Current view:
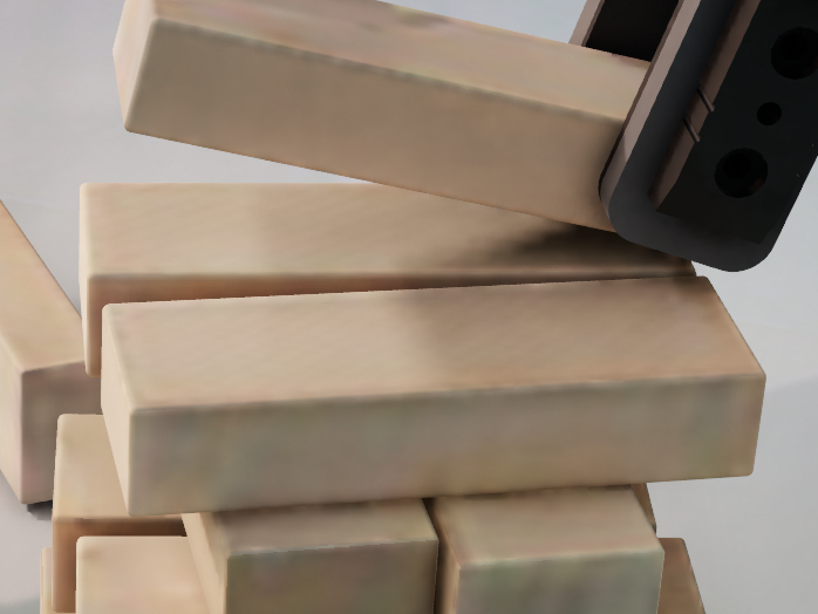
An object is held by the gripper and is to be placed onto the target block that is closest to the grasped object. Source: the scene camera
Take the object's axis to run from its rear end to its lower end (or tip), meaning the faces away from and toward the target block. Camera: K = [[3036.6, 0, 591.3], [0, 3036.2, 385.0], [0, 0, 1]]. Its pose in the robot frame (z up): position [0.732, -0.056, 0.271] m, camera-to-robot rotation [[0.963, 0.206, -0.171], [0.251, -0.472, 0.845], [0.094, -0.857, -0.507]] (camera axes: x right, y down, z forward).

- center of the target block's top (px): [386, 225]
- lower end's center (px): [414, 154]
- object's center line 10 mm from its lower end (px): [436, 81]
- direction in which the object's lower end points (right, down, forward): [-0.30, 0.87, 0.40]
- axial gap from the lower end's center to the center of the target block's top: 9.9 mm
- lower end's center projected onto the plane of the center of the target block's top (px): [409, 225]

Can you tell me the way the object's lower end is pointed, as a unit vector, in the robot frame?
[-0.18, -0.14, -0.97]

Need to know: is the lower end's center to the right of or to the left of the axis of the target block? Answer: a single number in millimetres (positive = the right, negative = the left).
2.8

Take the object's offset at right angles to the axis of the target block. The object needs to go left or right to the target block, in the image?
Left

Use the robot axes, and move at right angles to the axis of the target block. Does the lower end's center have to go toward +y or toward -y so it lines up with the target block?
-y

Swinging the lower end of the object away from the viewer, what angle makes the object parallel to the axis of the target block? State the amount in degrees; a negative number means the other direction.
5

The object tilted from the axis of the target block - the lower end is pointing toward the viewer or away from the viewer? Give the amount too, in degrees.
5 degrees toward

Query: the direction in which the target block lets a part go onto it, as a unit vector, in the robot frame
[0.00, 0.00, -1.00]

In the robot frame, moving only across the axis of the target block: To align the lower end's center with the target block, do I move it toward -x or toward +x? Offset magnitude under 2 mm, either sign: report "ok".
-x

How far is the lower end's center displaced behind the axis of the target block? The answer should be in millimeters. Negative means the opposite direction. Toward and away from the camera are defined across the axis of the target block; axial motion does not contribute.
0.5

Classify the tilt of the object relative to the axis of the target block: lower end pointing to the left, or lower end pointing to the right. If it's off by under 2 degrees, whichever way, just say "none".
left

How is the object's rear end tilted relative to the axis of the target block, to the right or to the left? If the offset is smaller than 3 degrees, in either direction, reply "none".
right
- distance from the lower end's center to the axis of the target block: 2.9 mm
